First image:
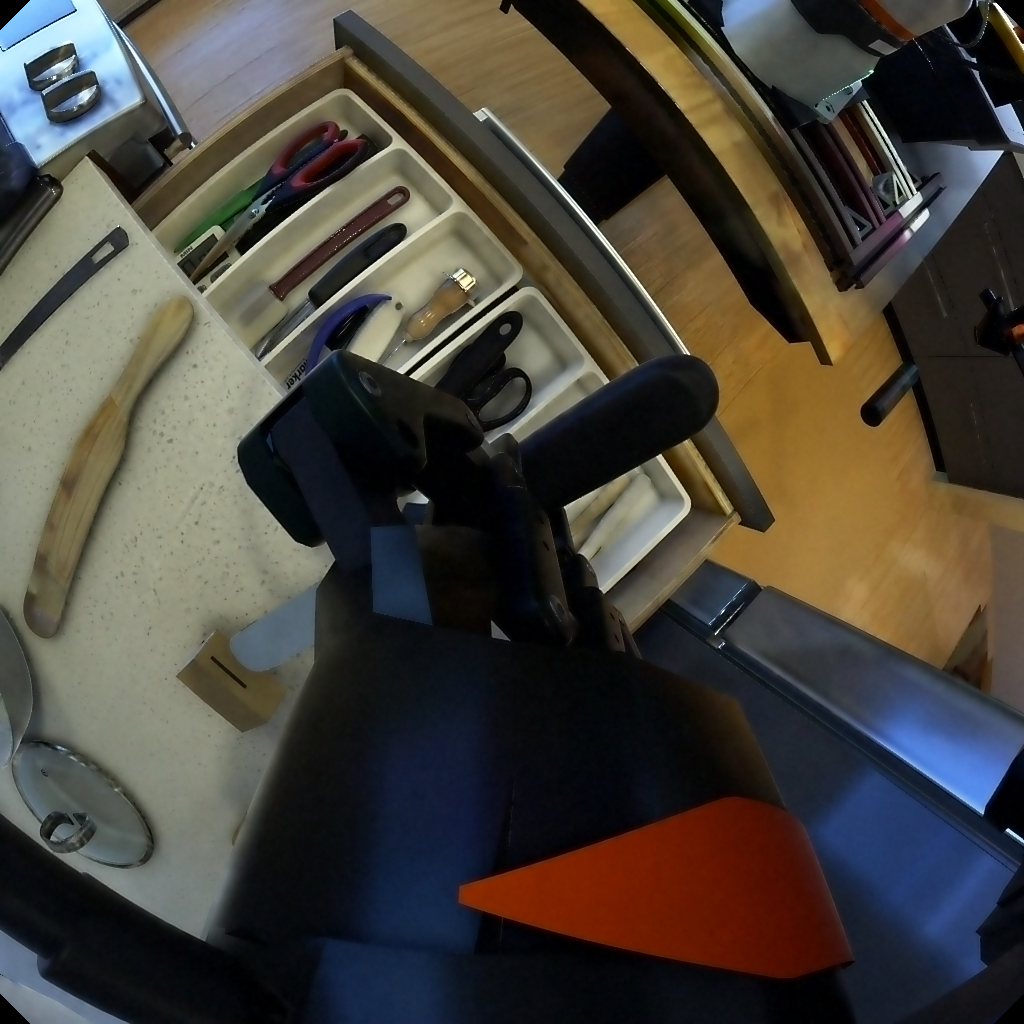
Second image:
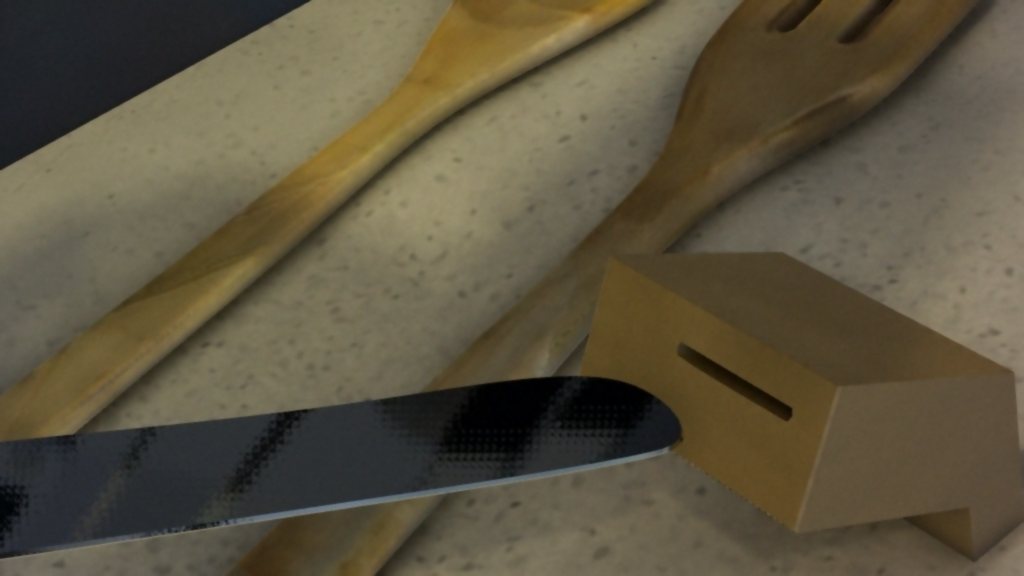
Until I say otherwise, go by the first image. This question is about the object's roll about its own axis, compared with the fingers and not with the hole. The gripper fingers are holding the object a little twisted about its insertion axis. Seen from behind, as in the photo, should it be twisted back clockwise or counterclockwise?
Counterclockwise
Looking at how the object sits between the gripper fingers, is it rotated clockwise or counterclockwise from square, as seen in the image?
Clockwise
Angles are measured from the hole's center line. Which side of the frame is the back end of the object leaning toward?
Right
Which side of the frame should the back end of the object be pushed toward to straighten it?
Left
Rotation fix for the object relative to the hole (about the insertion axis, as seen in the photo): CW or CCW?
CCW
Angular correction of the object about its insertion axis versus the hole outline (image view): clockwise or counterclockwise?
counterclockwise
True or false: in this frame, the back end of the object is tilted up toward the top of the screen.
True
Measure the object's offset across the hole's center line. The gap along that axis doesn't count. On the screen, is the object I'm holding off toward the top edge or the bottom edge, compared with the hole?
top
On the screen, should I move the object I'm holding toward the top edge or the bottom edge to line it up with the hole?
bottom
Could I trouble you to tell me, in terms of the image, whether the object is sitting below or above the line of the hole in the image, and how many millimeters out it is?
Above, 3.1 mm
